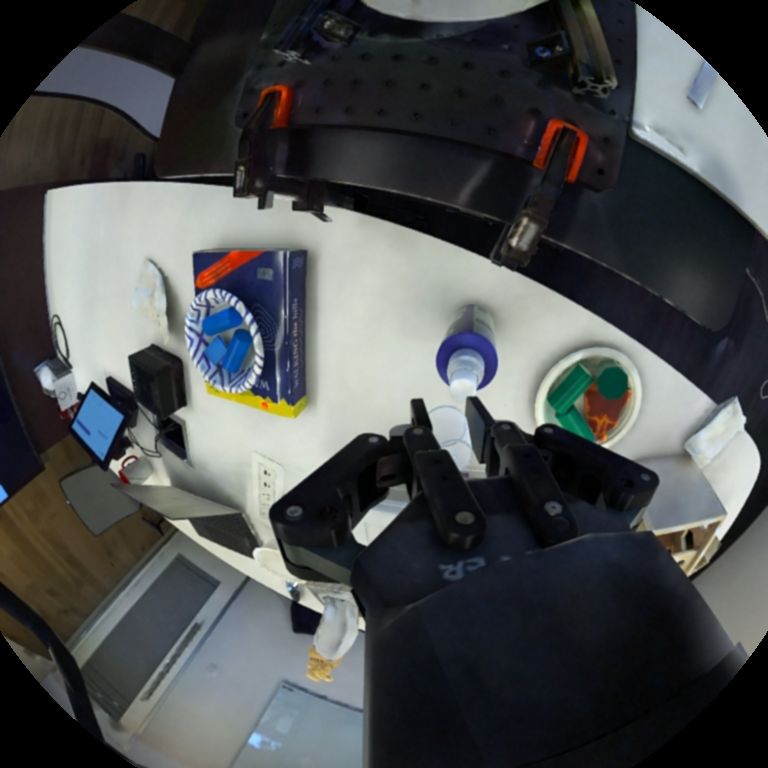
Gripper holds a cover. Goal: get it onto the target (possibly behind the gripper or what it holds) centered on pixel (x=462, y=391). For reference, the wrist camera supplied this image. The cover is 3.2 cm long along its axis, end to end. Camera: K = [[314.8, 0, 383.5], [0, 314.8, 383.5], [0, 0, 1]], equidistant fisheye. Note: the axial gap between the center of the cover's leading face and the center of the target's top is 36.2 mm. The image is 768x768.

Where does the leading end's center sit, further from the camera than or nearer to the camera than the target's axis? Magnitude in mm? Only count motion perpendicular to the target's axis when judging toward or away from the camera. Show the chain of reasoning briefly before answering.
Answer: Leading end at (444, 426), target at (462, 391)
Gap along the axis ≈ 36.2 mm
Pushed straight on, it lands at (451, 397)
Its miss has a component of 8.2 px further from the camera
Scale that way ≈ 1.39 px/mm
Offset = 8.2 / 1.39 = 5.9 mm
So: 5.9 mm further

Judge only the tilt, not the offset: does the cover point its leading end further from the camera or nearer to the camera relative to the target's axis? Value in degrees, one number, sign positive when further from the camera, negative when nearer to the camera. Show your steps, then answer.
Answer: Leading end at (444, 426)
30 mm back along its center line: (453, 455)
If it were straight, that would be at (435, 459)
The difference has a component of 6.1 px nearer to the camera
At about 1.67 px/mm, that's 6.1 / 1.67 = 3.7 mm
Its tail end leans asin(3.7 / 30) = 7° that way, so its leading end points further from the camera
So: +7

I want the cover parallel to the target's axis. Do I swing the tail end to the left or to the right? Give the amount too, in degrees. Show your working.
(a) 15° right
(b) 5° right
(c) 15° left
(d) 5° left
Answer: Leading end at (444, 426)
30 mm back along its center line: (453, 455)
If it were straight, that would be at (435, 459)
The difference has a component of 16.0 px to the right
At about 2.11 px/mm, that's 16.0 / 2.11 = 7.6 mm
Its tail end leans asin(7.6 / 30) = 15° that way, so its leading end points to the left
So: c

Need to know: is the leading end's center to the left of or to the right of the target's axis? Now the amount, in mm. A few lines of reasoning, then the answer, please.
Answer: Leading end at (444, 426), target at (462, 391)
Gap along the axis ≈ 36.2 mm
Pushed straight on, it lands at (451, 397)
Its miss has a component of 9.5 px to the left
Scale that way ≈ 1.53 px/mm
Offset = 9.5 / 1.53 = 6.2 mm
So: 6.2 mm left

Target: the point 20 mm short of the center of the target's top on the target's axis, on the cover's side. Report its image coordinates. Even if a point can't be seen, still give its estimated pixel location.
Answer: (459, 406)

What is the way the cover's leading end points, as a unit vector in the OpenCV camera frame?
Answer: [0.03, -0.33, 0.94]

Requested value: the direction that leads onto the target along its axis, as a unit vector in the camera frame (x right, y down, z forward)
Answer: [0.29, -0.41, 0.87]

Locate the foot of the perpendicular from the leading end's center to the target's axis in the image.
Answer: (457, 420)
